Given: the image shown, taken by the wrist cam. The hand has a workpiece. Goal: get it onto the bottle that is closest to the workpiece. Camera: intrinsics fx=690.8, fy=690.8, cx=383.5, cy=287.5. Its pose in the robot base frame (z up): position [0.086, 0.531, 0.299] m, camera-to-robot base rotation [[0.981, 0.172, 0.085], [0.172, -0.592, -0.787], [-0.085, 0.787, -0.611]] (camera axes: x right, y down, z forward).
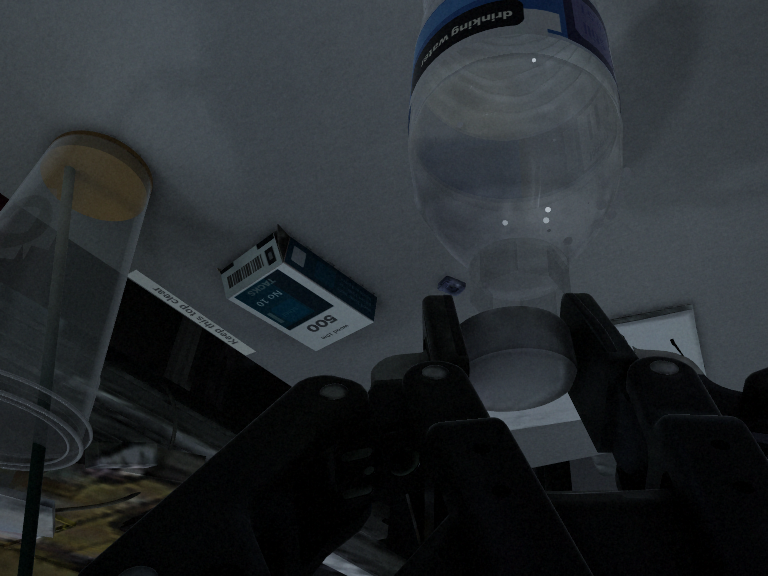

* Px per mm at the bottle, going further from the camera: 2.5
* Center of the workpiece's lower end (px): [507, 340]
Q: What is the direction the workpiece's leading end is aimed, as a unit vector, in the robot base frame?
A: [-0.10, -0.02, -0.99]
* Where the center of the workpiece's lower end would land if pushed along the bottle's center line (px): [506, 310]
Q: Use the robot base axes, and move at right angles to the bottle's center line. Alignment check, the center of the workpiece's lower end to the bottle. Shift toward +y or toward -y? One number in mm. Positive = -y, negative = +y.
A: -5.4
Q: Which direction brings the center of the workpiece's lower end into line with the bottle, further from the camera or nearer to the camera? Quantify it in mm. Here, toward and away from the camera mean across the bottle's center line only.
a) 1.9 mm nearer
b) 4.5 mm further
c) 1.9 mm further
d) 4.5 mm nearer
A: d
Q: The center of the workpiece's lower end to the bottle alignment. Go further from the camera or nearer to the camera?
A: Nearer
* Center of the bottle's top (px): [519, 298]
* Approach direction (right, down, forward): [0.08, -0.79, 0.61]
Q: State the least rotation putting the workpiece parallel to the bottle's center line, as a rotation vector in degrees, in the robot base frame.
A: [1, -6, 0]
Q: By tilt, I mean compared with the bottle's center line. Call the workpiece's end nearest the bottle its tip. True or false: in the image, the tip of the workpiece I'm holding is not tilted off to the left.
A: False
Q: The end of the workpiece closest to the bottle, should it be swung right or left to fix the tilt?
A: It should be swung right.
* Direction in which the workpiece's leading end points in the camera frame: [-0.02, -0.79, 0.61]
